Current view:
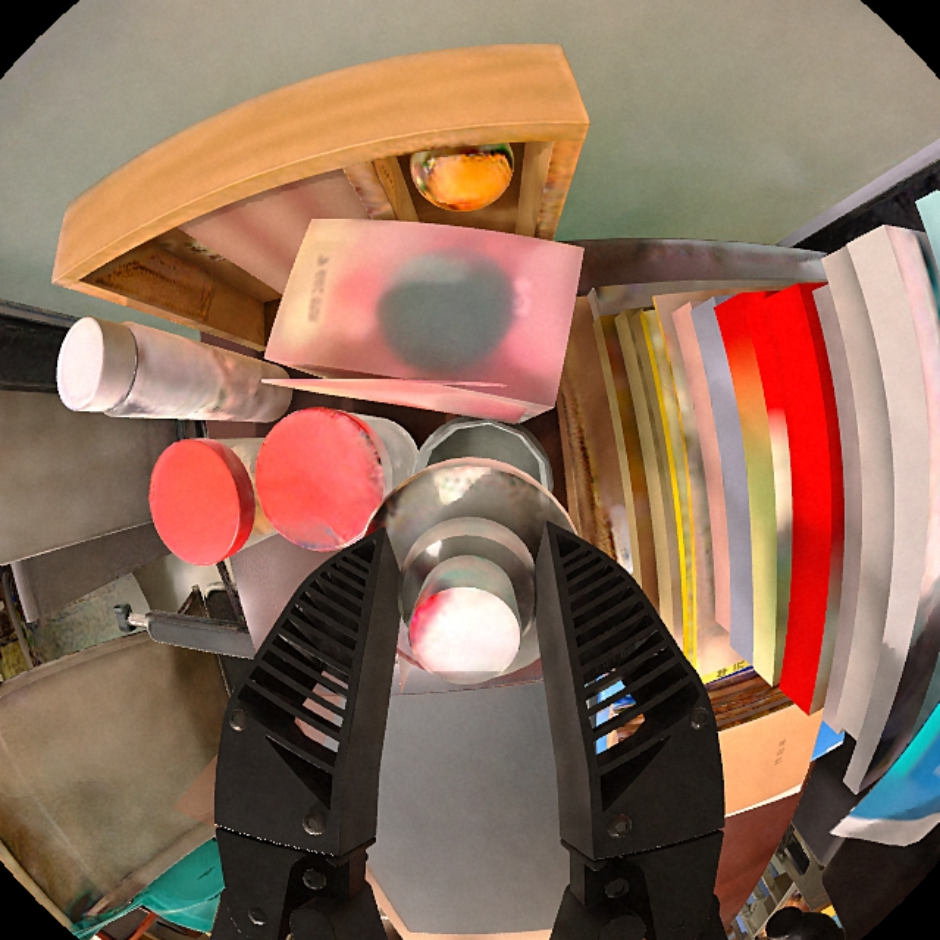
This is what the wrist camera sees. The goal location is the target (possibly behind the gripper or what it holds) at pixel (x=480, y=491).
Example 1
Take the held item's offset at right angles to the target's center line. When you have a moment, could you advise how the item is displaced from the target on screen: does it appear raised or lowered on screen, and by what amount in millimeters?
Lowered, 16 mm

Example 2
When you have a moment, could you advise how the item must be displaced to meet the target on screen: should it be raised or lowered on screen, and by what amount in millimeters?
Raised, 16 mm

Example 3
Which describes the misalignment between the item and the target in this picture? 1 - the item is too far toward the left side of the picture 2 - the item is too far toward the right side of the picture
1

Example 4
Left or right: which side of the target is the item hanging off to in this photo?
left

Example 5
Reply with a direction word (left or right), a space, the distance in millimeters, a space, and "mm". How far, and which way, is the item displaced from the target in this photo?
left 2 mm
